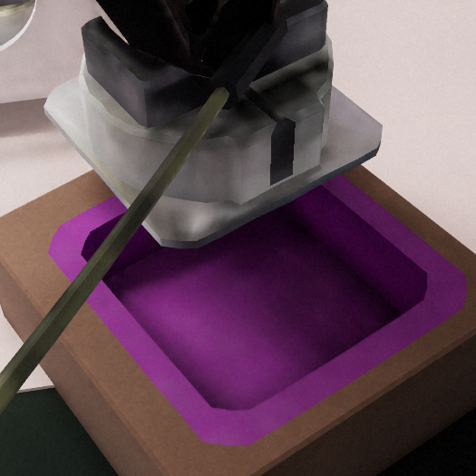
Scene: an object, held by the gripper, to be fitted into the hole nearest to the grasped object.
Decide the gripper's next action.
Move the object 6.8 mm right and 19.3 mm closer to the camera. Then slide it straight in.
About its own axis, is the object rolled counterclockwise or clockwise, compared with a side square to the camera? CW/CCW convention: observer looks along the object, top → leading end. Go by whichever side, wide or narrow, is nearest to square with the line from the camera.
counterclockwise
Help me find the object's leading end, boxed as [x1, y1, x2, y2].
[35, 20, 397, 267]
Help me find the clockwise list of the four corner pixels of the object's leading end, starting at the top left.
(35, 108), (233, 20), (397, 151), (174, 267)
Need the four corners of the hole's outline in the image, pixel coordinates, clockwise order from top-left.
(68, 241), (264, 137), (445, 287), (226, 426)
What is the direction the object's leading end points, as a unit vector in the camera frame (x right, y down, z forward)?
[0.10, 0.65, 0.75]
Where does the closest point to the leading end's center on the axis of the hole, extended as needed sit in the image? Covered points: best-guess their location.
(247, 199)
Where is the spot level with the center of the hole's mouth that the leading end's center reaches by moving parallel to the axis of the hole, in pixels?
(210, 193)
